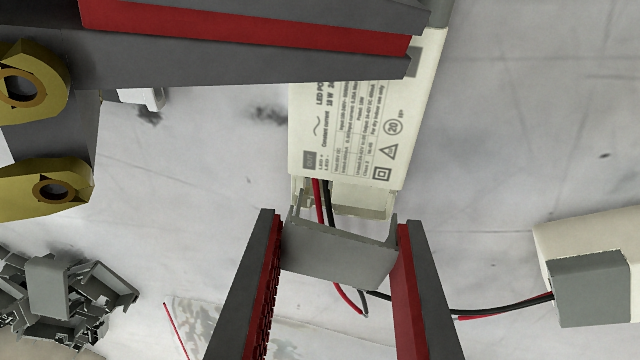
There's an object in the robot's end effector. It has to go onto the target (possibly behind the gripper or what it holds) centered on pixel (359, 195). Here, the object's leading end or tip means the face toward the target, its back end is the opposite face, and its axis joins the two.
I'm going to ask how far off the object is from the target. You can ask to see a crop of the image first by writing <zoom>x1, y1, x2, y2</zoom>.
<zoom>260, 150, 410, 300</zoom>
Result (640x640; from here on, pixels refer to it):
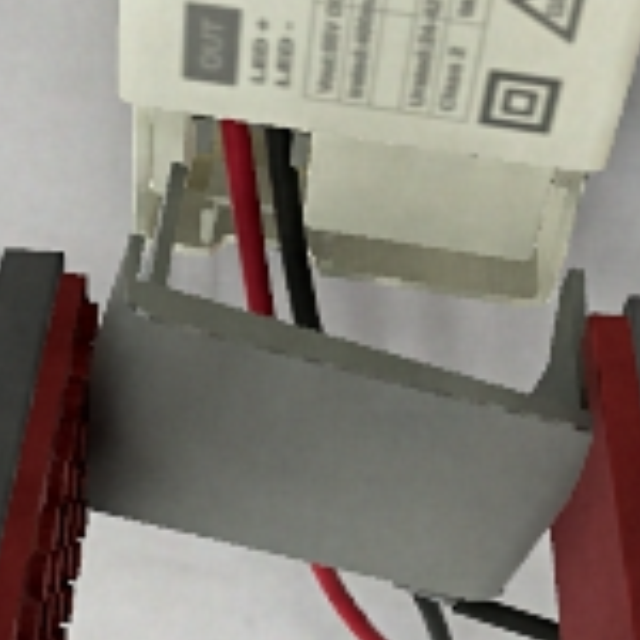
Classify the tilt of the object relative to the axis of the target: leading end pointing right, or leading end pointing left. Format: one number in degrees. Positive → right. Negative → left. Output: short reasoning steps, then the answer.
Leading end at (341, 302)
10 mm back along its center line: (336, 392)
If it were straight, that would be at (327, 391)
The difference has a component of 8.7 px right
At about 12.28 px/mm, that's 8.7 / 12.28 = 0.7 mm
Its back end leans asin(0.7 / 10) = 4° that way, so its leading end points left
Answer: -4
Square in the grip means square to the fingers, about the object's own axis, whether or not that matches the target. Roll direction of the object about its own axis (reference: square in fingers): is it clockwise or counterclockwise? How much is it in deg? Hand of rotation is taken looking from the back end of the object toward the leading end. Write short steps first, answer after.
Across its leading end, its midline runs from (142, 250) to (533, 352)
Square in the fingers, that would run from (136, 283) to (547, 321)
So it's rolled about 13° clockwise
Answer: clockwise, 13°
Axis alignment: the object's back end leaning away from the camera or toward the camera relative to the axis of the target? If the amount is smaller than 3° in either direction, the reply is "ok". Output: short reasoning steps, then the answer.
Leading end at (341, 302)
10 mm back along its center line: (336, 392)
If it were straight, that would be at (327, 391)
The difference has a component of 0.2 px away from the camera
At about 7.97 px/mm, that's 0.2 / 7.97 = 0.0 mm
Its back end leans asin(0.0 / 10) = 0° that way
Answer: ok
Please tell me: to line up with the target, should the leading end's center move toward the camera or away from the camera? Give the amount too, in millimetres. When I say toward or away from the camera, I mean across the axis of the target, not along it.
toward, 10.6 mm
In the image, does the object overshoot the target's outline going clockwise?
Yes.
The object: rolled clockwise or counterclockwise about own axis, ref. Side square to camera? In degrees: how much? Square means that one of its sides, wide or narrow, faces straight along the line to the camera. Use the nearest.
clockwise, 16°
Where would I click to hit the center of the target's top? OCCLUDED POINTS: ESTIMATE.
(426, 193)
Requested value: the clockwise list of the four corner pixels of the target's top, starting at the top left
(313, 117), (562, 154), (533, 265), (299, 229)
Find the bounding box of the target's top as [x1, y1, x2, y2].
[299, 117, 562, 265]
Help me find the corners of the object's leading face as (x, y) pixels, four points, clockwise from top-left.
(172, 161), (584, 271), (487, 425), (114, 331)
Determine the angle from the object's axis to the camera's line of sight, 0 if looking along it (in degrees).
47°
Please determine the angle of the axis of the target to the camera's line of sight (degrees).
42°
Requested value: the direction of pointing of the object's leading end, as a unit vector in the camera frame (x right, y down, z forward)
[0.08, -0.65, 0.76]
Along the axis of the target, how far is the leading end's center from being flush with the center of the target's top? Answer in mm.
3.6 mm
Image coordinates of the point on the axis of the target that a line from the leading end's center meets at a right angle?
(422, 223)
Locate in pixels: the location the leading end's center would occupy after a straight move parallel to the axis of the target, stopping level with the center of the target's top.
(345, 272)
